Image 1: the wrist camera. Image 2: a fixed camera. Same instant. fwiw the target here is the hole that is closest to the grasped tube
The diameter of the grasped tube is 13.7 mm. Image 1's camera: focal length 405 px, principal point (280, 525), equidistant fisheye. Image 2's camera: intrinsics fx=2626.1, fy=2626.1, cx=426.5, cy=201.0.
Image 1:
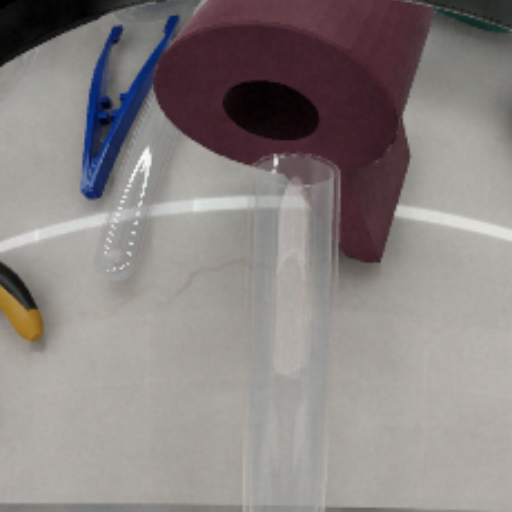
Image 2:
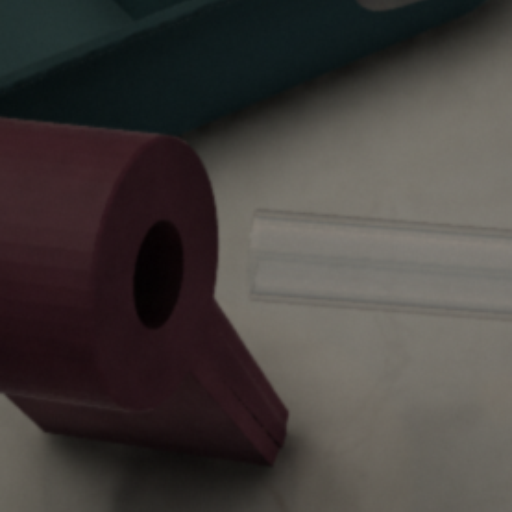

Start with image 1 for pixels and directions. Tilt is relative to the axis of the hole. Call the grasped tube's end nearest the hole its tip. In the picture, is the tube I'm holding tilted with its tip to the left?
Yes

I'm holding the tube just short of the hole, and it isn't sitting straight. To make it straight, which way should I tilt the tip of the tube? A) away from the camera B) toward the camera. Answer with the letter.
A
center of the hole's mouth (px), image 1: (270, 112)
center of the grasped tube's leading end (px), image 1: (294, 171)
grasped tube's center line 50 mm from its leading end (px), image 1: (284, 475)
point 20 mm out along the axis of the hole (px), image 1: (231, 199)
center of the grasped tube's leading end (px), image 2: (252, 254)
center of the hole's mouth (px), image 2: (158, 274)
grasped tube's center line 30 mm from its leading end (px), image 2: (454, 271)
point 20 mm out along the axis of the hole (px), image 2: (282, 290)
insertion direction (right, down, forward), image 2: [-0.93, -0.10, 0.35]
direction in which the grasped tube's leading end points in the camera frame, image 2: [-1.00, -0.08, 0.06]
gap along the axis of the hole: 12.0 mm
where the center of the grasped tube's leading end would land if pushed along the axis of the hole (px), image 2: (180, 246)
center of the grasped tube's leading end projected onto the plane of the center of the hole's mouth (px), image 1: (315, 122)

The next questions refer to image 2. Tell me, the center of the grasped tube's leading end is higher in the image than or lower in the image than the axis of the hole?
higher

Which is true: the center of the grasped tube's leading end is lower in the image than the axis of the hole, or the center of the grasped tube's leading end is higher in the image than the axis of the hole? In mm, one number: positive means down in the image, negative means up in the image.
-4.6
